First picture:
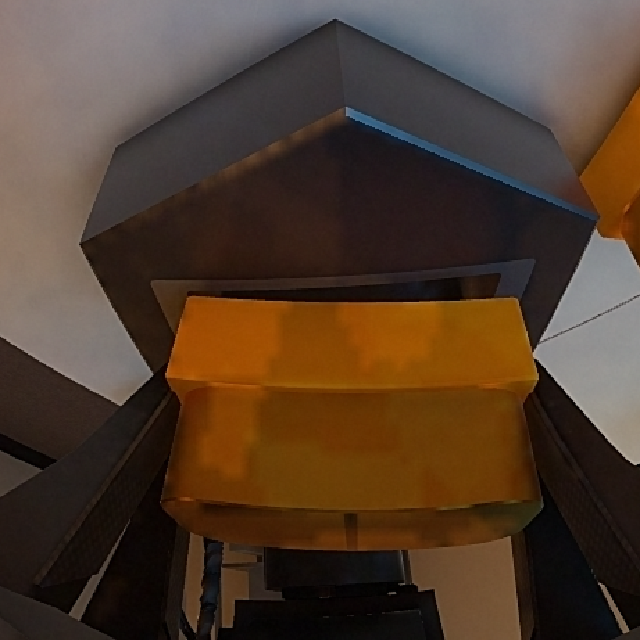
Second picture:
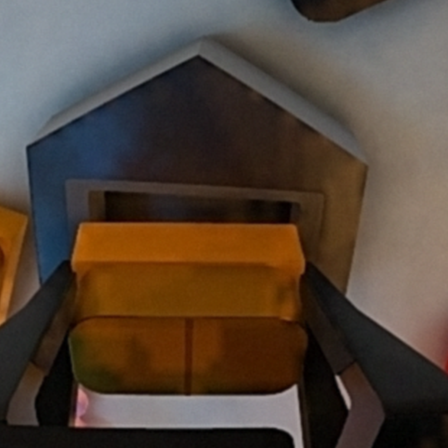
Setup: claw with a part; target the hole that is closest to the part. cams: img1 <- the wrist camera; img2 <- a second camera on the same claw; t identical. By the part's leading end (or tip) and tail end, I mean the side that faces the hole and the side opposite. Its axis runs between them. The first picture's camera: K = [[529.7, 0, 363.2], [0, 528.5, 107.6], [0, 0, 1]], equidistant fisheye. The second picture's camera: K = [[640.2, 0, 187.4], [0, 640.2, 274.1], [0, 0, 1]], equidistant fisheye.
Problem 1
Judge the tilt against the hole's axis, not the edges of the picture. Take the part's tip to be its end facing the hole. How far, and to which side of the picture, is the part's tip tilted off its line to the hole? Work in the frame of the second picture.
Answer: 6° to the left
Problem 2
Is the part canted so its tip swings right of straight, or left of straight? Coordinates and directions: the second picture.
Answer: Left
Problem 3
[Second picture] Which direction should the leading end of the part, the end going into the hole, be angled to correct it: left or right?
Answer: right
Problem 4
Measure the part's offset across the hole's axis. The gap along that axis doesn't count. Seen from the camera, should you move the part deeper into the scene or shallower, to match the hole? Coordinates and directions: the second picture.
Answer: Shallower
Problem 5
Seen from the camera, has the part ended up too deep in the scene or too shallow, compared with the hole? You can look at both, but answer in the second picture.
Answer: Too deep
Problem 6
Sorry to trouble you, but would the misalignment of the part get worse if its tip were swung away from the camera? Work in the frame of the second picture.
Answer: No
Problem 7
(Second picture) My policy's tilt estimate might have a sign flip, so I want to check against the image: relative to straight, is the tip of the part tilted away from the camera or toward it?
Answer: The tip is tilted toward the camera.
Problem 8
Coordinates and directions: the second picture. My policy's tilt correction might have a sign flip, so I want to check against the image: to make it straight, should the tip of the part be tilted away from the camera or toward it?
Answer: The tip should be tilted away from the camera.
